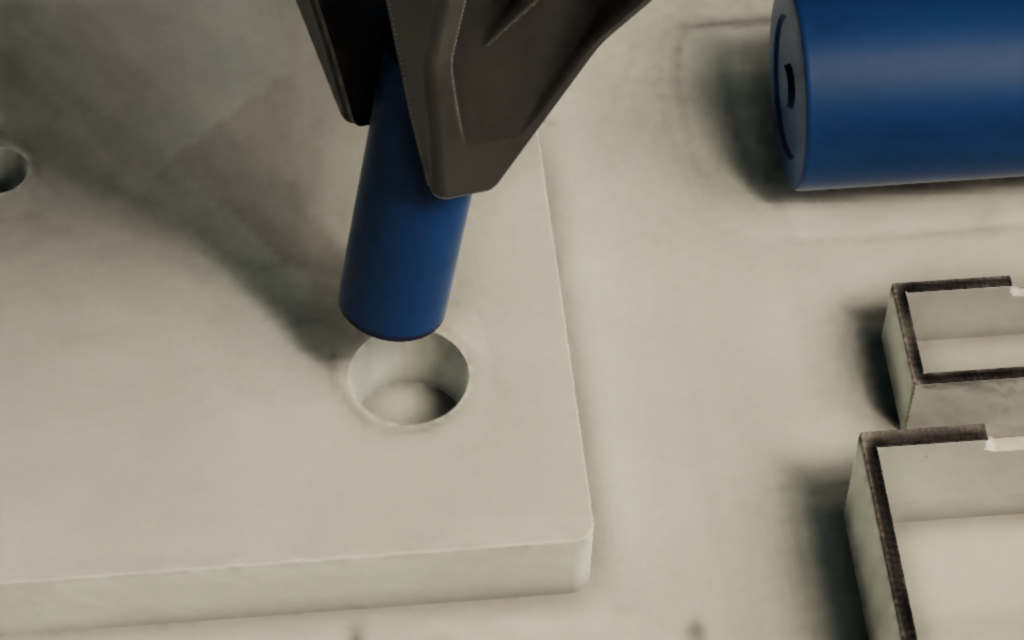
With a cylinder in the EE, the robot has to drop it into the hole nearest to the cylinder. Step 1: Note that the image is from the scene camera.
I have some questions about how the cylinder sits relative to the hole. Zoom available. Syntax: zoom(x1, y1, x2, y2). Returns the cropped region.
zoom(220, 140, 630, 550)
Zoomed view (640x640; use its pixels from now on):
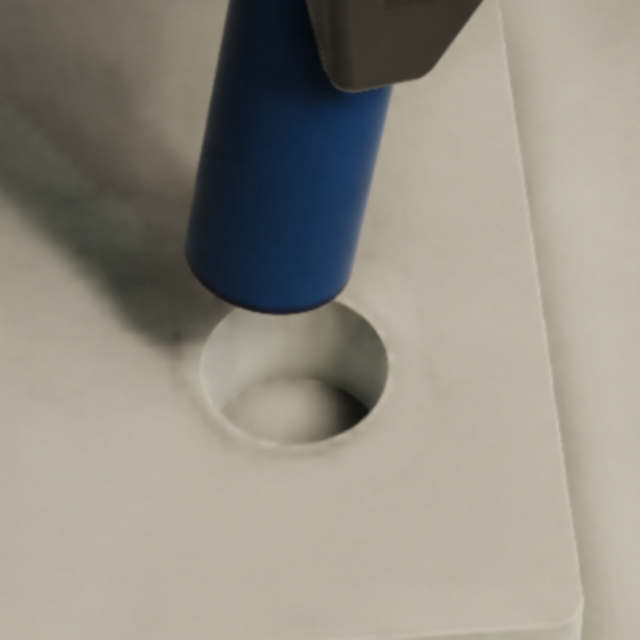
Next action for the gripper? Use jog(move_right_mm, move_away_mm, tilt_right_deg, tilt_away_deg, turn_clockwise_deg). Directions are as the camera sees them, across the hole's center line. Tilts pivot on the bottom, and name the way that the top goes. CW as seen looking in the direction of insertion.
jog(2.3, -2.5, -9, -7, 0)
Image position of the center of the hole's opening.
(294, 366)
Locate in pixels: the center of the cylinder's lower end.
(268, 257)
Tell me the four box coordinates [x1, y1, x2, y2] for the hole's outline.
[202, 293, 386, 442]
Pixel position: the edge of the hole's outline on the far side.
(293, 292)
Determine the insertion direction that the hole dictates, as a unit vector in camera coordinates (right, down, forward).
[-0.02, 0.60, 0.80]
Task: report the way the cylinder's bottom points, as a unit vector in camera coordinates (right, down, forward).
[-0.17, 0.70, 0.70]
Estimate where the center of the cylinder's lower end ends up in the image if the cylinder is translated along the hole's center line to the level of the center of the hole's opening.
(269, 345)
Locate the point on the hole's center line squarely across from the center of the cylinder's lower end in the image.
(294, 278)
